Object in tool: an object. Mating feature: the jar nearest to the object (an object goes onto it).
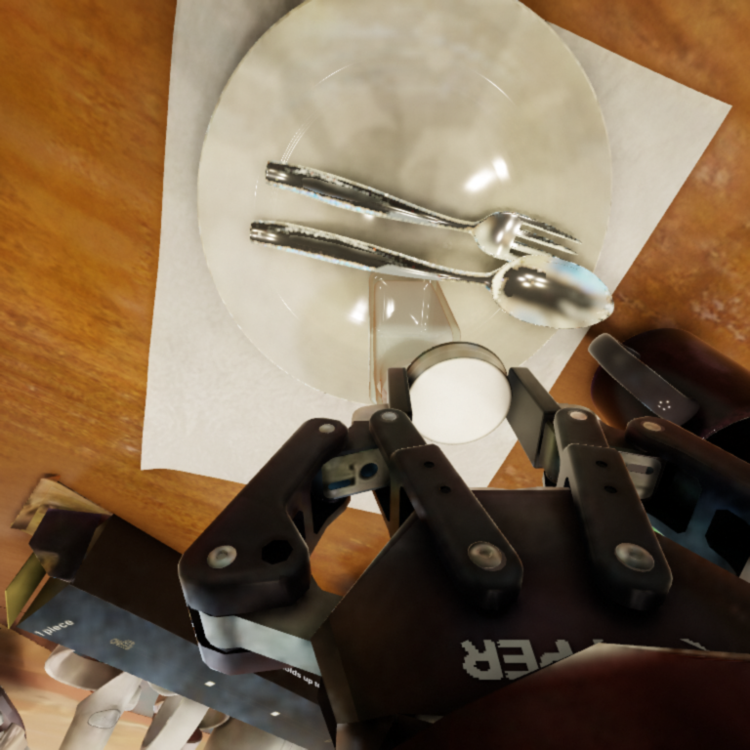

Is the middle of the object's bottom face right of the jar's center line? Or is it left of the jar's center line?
right
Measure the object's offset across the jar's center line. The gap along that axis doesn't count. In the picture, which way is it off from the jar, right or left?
right
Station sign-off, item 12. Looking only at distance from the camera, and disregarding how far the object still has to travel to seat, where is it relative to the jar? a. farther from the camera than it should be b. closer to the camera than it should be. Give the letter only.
b
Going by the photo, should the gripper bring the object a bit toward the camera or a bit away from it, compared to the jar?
A bit away from the camera, 3.4 mm.
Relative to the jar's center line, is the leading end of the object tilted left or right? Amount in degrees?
0°
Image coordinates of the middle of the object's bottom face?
(453, 388)
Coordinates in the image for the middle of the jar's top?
(418, 395)
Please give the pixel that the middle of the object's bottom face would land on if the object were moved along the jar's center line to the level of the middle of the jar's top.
(450, 380)
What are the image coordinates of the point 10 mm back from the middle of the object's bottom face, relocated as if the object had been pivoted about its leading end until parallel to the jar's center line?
(457, 402)
